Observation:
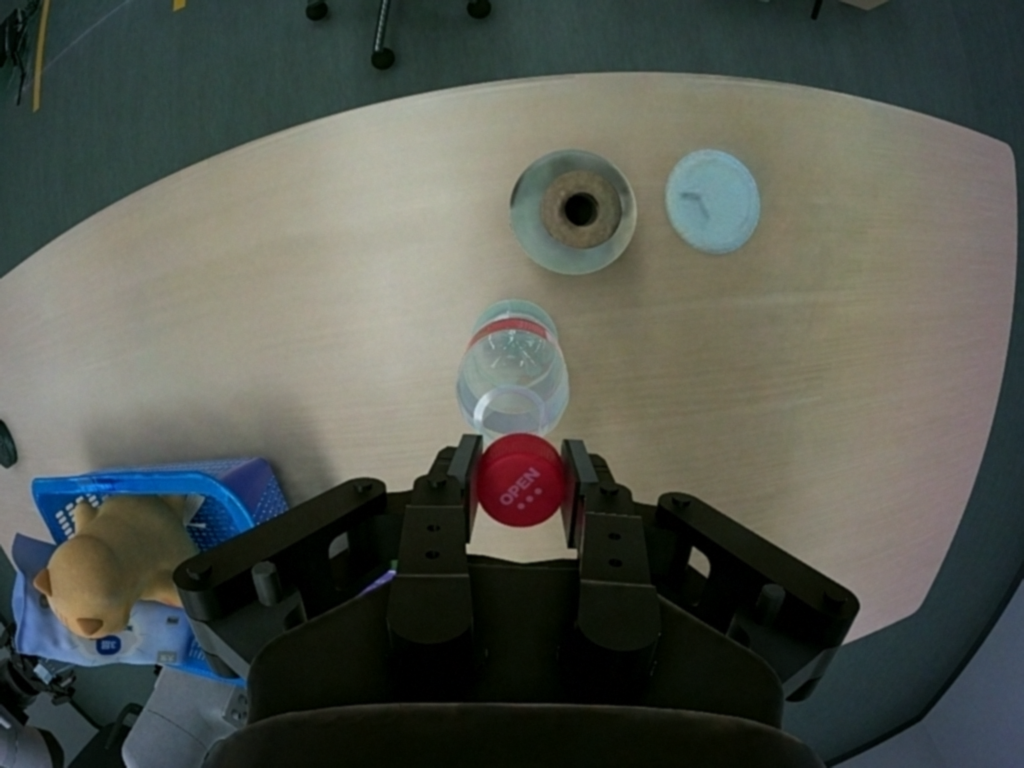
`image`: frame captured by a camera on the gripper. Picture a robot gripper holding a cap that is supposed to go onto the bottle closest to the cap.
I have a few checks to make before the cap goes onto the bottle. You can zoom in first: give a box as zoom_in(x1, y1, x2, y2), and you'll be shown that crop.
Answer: zoom_in(410, 360, 610, 560)
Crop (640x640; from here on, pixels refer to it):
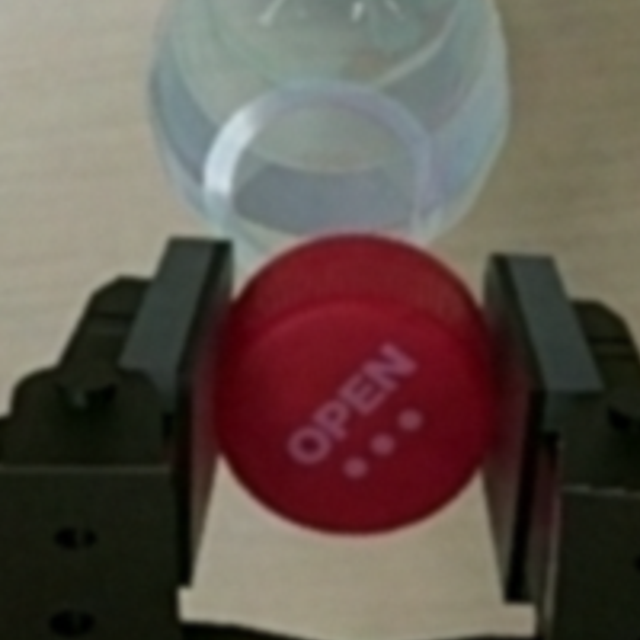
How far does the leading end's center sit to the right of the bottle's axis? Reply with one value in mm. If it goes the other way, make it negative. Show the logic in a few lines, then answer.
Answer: Leading end at (355, 356), bottle at (323, 194)
Gap along the axis ≈ 40.5 mm
Pushed straight on, it lands at (354, 197)
Its miss has a component of 31.3 px to the right
Scale that way ≈ 7.55 px/mm
Offset = 31.3 / 7.55 = 4.1 mm
=> 4.1
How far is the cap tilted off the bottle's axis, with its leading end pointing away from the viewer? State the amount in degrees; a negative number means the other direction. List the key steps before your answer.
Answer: If it were straight, the cap would be seen about 31° from end-on
It's seen about 28° from end-on
Its rear end leans 31 - 28 = 3° toward the viewer, so its leading end points away from the viewer
=> 3
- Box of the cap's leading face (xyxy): [221, 232, 489, 469]
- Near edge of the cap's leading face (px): (358, 232)
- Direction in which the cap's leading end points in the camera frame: [0.03, -0.29, 0.96]
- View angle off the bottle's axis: 25°
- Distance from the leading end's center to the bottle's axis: 4.2 mm
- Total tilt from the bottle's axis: 3°
